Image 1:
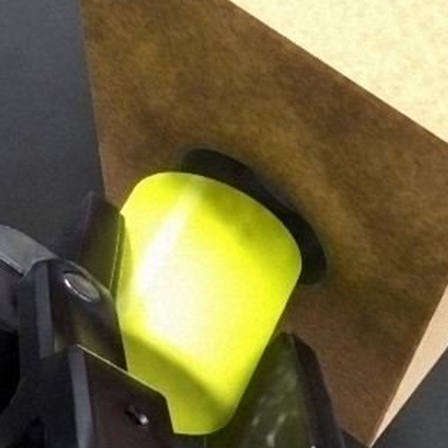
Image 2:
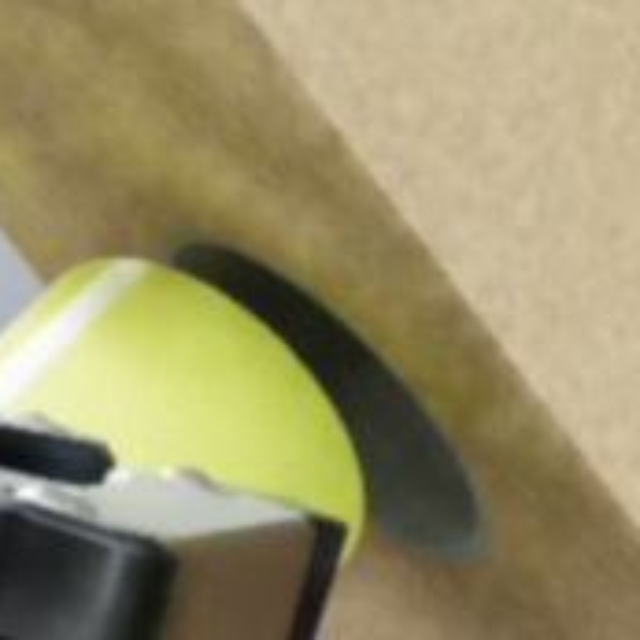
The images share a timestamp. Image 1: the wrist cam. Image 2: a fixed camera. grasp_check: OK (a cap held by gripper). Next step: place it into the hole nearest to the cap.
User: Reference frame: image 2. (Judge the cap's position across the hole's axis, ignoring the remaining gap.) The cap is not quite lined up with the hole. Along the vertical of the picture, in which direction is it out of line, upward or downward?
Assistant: Upward

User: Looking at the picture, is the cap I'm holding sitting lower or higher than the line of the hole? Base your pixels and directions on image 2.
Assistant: higher

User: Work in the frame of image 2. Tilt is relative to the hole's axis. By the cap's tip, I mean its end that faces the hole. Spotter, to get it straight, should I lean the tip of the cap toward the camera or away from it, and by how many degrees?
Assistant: Toward the camera, 16.5°

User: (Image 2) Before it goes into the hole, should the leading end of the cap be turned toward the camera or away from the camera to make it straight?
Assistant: toward

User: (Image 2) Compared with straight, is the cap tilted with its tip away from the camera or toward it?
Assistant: It's tilted with its tip away from the camera.
